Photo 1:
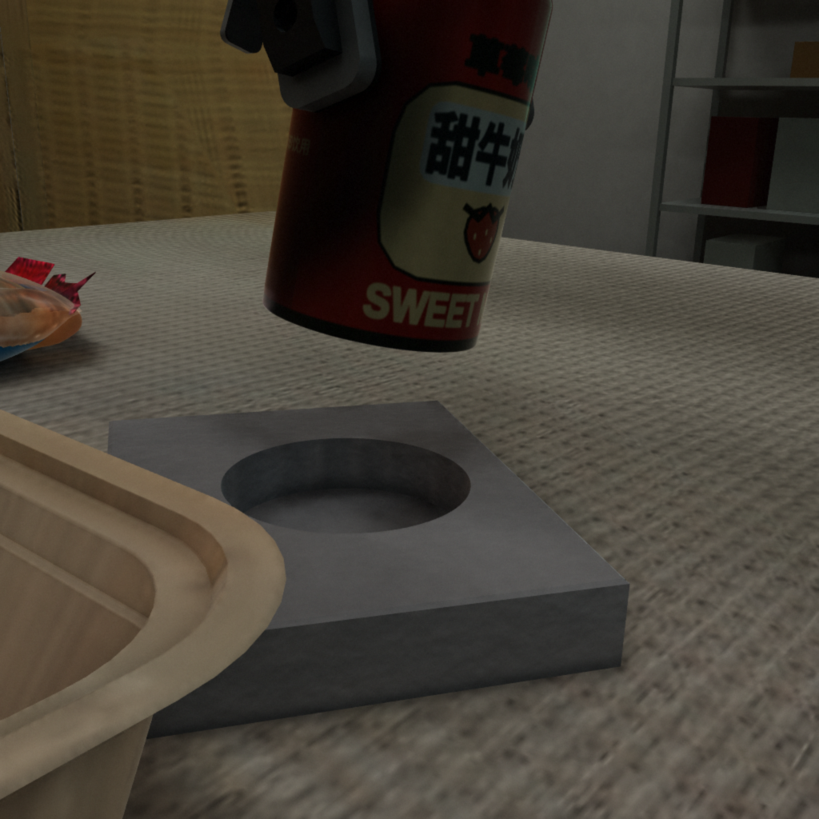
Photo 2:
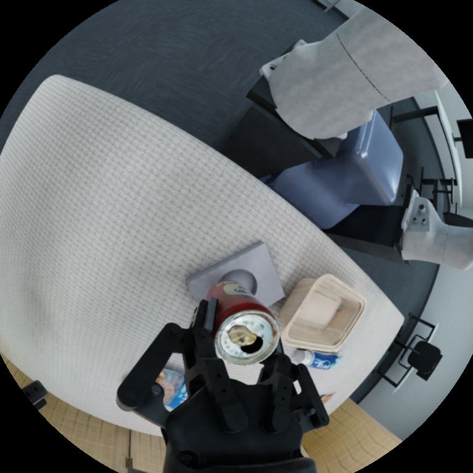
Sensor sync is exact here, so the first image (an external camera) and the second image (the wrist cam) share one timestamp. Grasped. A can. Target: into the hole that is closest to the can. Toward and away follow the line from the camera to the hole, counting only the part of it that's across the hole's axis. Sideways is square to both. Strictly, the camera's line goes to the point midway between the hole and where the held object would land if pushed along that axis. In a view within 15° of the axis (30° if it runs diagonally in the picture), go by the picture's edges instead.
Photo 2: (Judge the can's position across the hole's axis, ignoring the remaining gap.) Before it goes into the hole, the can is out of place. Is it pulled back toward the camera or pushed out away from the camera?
Pulled back
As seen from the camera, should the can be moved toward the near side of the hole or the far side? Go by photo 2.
far
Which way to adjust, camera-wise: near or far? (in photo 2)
Far.
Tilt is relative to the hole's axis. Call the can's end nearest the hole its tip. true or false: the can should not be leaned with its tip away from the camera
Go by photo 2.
true
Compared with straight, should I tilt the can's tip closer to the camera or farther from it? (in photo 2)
Closer to the camera.
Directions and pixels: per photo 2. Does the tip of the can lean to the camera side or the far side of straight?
It leans to the far side, by 10°.
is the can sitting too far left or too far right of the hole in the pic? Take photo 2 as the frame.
too far left
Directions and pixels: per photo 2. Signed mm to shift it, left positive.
-18.0 mm
